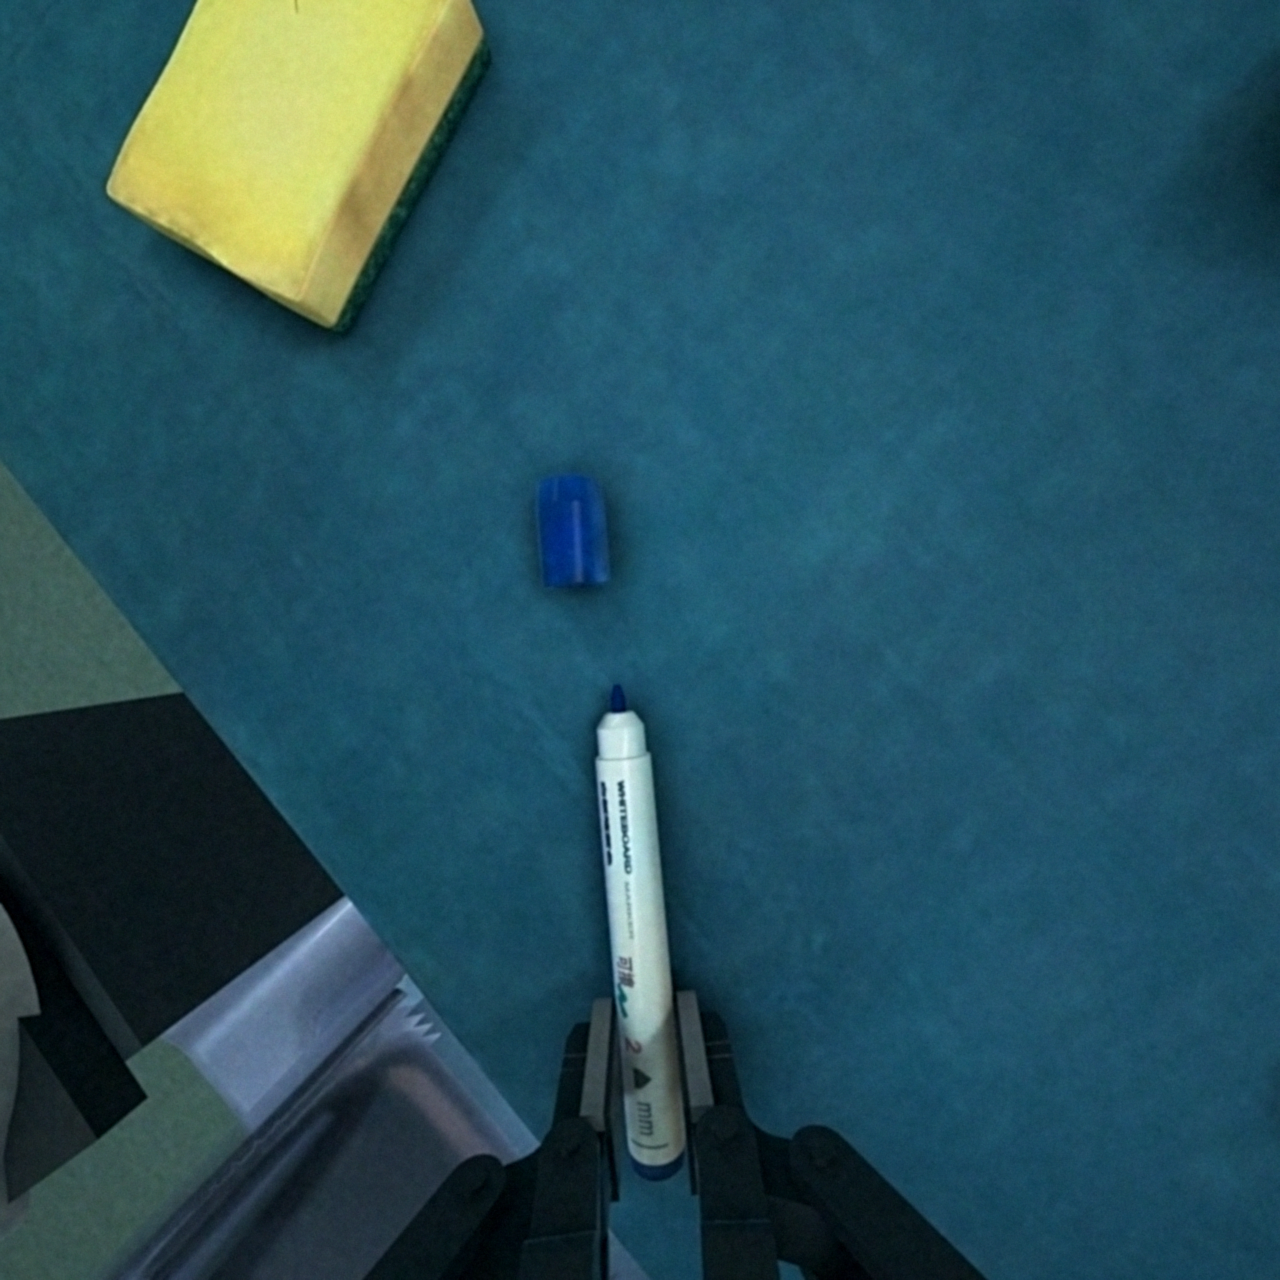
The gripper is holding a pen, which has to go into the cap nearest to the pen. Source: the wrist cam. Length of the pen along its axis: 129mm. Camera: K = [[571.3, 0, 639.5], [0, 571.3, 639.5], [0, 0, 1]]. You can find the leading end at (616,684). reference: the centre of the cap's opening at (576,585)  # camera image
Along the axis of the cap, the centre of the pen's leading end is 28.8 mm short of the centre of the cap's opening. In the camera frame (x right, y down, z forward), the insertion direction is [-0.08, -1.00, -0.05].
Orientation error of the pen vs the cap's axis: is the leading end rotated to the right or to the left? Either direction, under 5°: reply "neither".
neither
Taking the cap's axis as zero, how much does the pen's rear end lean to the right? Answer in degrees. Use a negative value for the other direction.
0
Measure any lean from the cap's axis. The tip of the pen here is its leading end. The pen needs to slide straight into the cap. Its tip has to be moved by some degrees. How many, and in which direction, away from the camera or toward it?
6 degrees, toward the camera.
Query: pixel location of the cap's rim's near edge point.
(575,584)
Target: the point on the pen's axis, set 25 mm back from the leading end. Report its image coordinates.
(624,772)
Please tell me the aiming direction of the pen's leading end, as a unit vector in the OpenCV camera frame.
[-0.09, -0.99, 0.06]
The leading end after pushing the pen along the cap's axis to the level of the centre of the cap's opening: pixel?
(608,583)
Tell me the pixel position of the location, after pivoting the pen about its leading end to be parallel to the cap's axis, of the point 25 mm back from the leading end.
(623,770)
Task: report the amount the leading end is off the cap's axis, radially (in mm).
9.0
